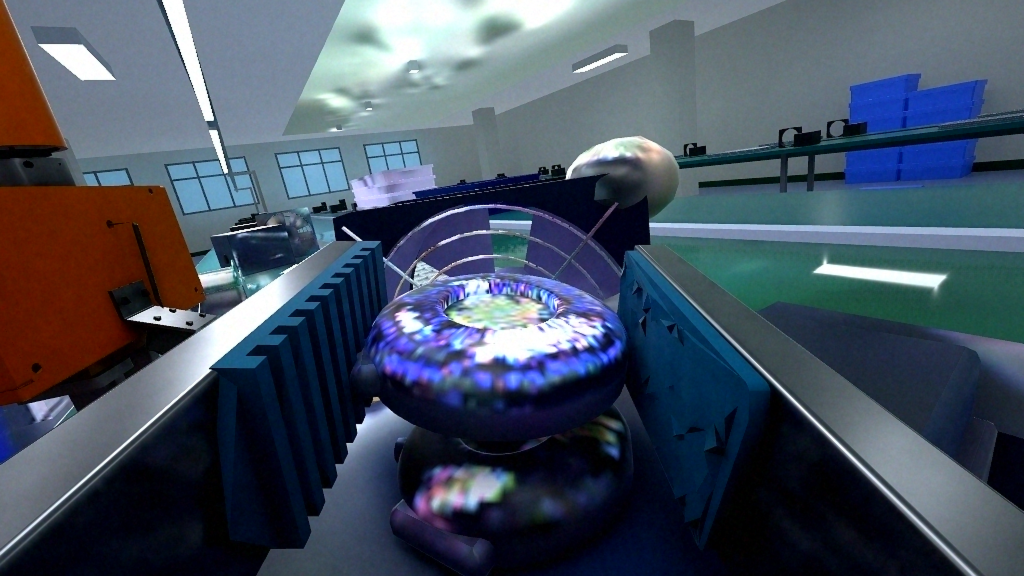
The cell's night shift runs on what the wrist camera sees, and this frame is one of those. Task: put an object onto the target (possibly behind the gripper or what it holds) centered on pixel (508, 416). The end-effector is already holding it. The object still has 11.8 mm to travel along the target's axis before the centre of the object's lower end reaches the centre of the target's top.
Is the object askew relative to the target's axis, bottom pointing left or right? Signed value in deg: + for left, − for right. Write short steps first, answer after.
Bottom at (499, 362)
10 mm back along its center line: (499, 312)
If it were straight, that would be at (490, 311)
The difference has a component of 9.5 px right
At about 5.67 px/mm, that's 9.5 / 5.67 = 1.7 mm
Its rear end leans asin(1.7 / 10) = 10° that way, so its bottom points left
Final answer: 10

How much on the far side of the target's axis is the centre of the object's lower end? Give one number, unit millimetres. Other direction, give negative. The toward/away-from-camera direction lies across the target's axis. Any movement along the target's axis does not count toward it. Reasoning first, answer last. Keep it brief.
Bottom at (499, 362), target at (508, 416)
Gap along the axis ≈ 11.8 mm
Pushed straight on, it lands at (509, 417)
Its miss has a component of 1.2 px to the near side
Scale that way ≈ 2.97 px/mm
Offset = 1.2 / 2.97 = 0.4 mm
Final answer: -0.4

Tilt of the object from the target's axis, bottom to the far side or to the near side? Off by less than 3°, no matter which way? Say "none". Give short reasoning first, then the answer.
Bottom at (499, 362)
10 mm back along its center line: (499, 312)
If it were straight, that would be at (490, 311)
The difference has a component of 1.8 px to the near side
At about 1.83 px/mm, that's 1.8 / 1.83 = 1.0 mm
Its rear end leans asin(1.0 / 10) = 6° that way, so its bottom points to the far side
Final answer: far side
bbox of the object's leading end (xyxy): [370, 312, 624, 450]
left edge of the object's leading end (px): (372, 367)
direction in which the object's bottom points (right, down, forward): [-0.03, 0.94, 0.35]
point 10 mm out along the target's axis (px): (500, 369)
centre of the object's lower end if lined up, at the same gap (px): (499, 361)
